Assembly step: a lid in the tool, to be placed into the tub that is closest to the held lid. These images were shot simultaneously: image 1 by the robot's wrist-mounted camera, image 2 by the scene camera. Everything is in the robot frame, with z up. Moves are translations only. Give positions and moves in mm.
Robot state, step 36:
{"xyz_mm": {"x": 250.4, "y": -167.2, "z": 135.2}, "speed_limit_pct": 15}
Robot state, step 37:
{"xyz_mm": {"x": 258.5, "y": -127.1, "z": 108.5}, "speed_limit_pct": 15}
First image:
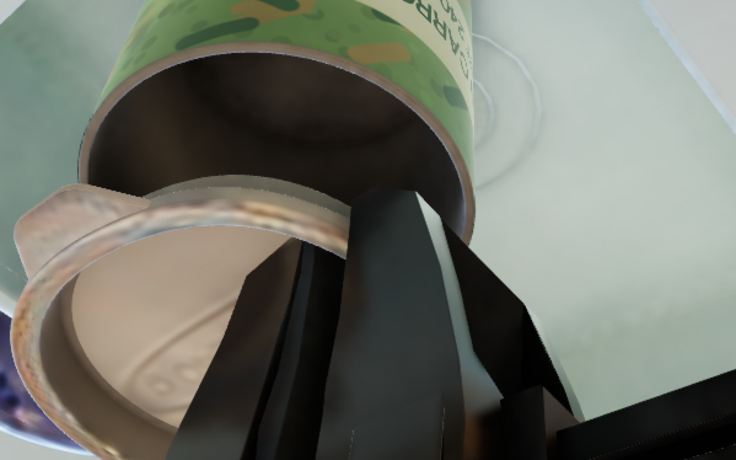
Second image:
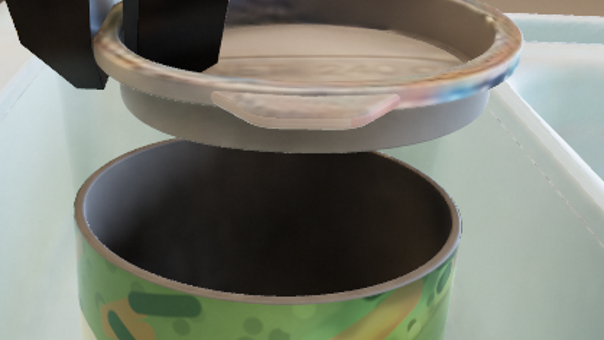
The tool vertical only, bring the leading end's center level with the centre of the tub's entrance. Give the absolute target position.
{"x": 258.5, "y": -127.1, "z": 89.5}
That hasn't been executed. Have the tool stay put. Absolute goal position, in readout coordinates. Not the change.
{"x": 258.5, "y": -127.1, "z": 108.5}
